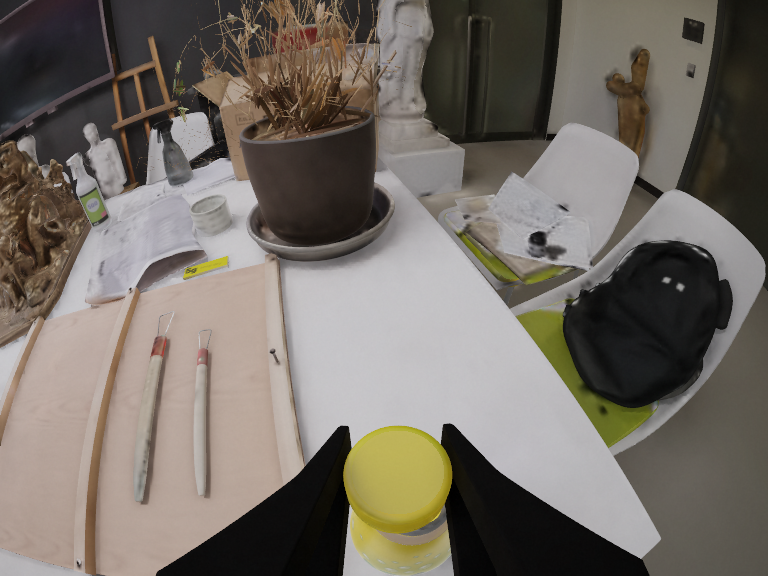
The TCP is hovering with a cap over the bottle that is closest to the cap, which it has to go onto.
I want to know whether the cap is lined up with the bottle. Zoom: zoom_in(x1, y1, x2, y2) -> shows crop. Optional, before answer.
zoom_in(300, 386, 490, 576)
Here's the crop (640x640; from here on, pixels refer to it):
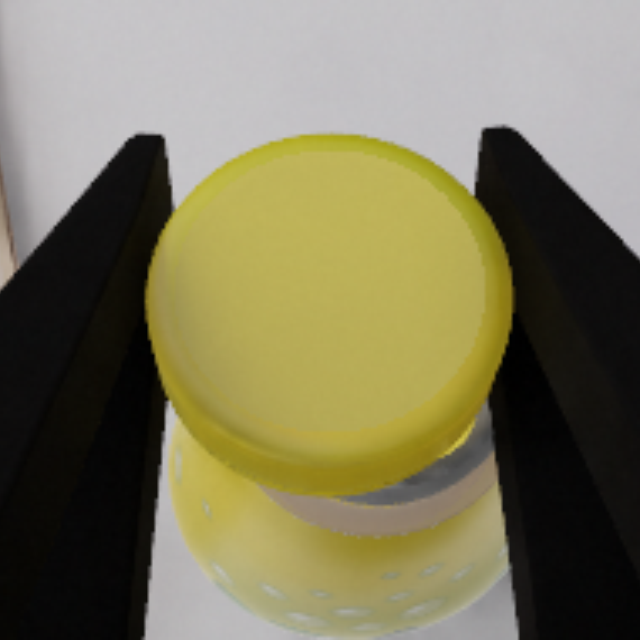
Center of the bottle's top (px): (385, 364)
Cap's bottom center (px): (327, 340)
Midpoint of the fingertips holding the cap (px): (323, 178)
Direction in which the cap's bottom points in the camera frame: [0.02, 0.75, 0.66]
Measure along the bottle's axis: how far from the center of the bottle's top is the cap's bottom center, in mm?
Hard to tell when looking along the axis: roughly 0 to 5 mm. A look from the side would settle it.
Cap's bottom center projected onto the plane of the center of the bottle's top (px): (327, 346)
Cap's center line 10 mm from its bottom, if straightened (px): (328, 315)
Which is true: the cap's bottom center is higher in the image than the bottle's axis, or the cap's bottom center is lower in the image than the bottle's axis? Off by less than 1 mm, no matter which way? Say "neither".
Higher
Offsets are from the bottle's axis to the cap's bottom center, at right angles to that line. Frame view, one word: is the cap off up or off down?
up
